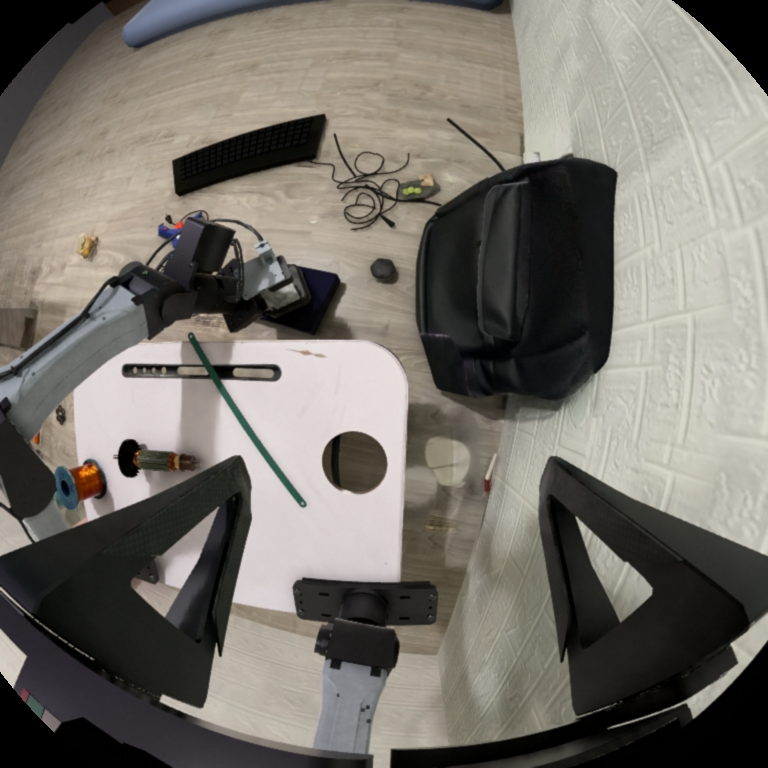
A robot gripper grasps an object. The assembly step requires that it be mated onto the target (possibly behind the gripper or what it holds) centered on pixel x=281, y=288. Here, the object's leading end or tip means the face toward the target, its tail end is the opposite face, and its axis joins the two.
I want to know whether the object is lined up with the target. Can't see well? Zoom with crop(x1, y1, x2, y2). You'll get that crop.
crop(210, 230, 360, 380)
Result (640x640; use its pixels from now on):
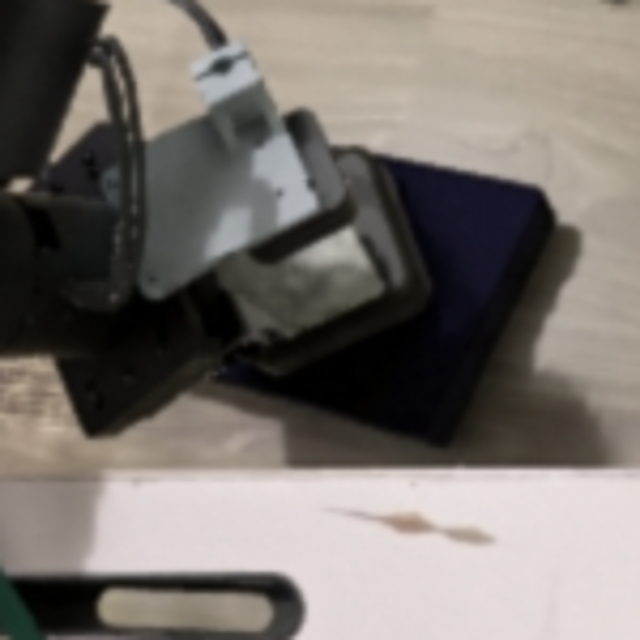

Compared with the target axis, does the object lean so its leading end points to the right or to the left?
Left

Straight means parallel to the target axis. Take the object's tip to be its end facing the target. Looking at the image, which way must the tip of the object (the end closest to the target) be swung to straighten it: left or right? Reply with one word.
right

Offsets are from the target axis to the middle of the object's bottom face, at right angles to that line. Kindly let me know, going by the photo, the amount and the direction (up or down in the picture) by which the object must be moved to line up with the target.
Up, 27.3 mm

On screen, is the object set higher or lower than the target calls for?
lower
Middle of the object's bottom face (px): (253, 292)
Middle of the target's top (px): (306, 249)
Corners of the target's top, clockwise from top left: (200, 213), (365, 136), (418, 290), (248, 366)
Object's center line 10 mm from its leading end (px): (252, 284)
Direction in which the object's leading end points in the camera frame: [-0.27, 0.11, 0.96]
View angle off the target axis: 25°
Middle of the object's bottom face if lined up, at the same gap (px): (280, 229)
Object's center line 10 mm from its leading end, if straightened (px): (245, 287)
